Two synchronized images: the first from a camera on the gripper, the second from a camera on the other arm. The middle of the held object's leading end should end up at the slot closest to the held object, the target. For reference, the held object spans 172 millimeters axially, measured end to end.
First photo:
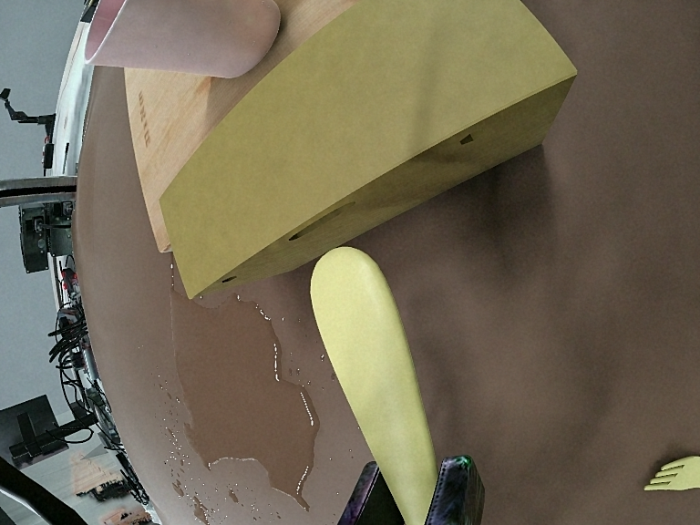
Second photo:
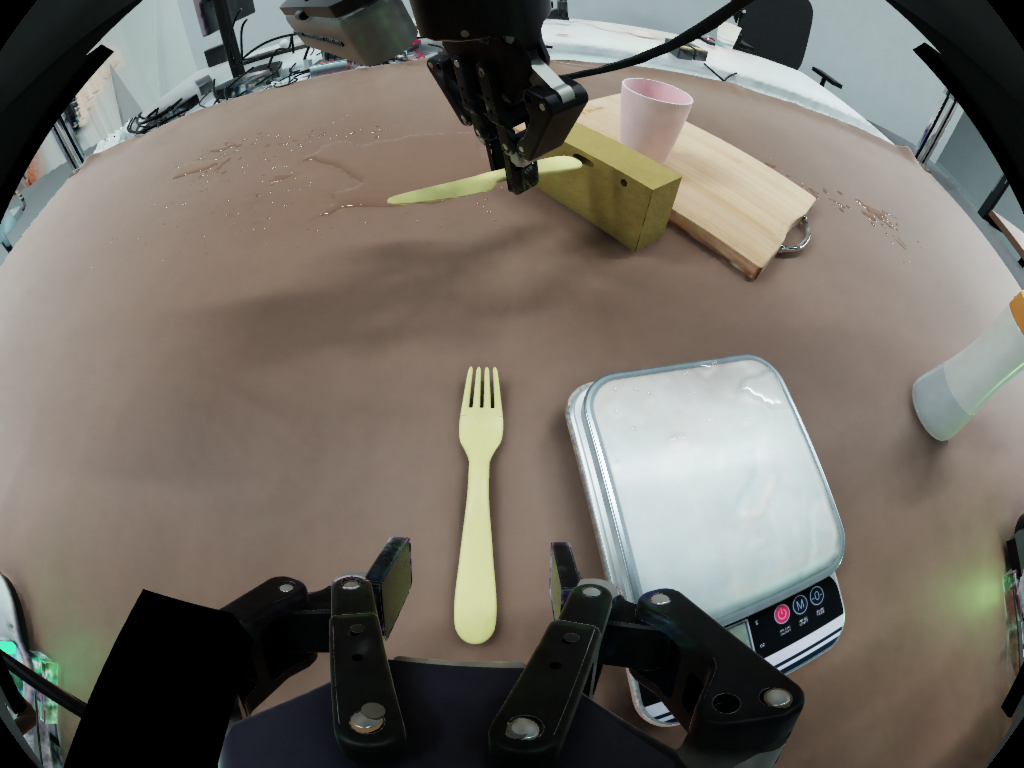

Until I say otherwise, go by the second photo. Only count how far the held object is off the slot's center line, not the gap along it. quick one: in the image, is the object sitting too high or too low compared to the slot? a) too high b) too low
a

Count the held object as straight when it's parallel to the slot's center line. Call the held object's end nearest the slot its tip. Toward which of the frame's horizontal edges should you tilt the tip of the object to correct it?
Toward the top edge

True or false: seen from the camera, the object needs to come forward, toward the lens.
False

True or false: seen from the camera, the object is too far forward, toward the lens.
True

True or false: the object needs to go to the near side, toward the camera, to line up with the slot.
False

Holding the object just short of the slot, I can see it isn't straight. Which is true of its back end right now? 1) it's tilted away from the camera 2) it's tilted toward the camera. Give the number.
2

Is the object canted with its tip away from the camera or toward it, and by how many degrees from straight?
Tip away from the camera, 6°
